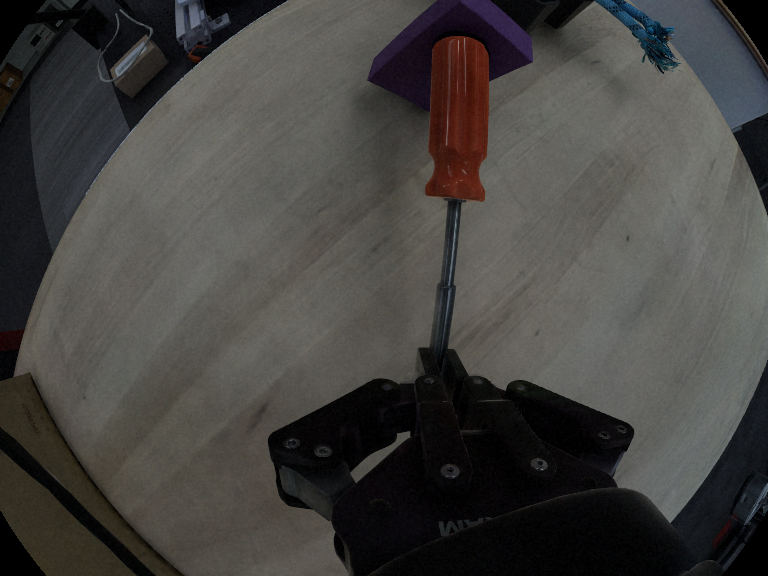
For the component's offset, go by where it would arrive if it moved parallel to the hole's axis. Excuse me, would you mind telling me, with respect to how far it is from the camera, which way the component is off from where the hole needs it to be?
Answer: Too near the camera

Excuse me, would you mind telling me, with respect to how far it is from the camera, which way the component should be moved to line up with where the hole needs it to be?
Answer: Farther from the camera

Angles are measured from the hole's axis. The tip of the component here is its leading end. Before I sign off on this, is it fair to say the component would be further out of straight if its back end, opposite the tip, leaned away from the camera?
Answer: Yes

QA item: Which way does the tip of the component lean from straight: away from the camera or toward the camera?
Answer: The tip leans 16.1° toward the camera.

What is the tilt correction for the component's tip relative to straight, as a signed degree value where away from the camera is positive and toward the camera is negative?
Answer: +16.1°

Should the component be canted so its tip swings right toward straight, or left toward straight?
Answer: Right

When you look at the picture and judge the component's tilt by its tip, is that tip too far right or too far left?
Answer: The tip is too far left.

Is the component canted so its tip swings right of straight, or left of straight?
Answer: Left
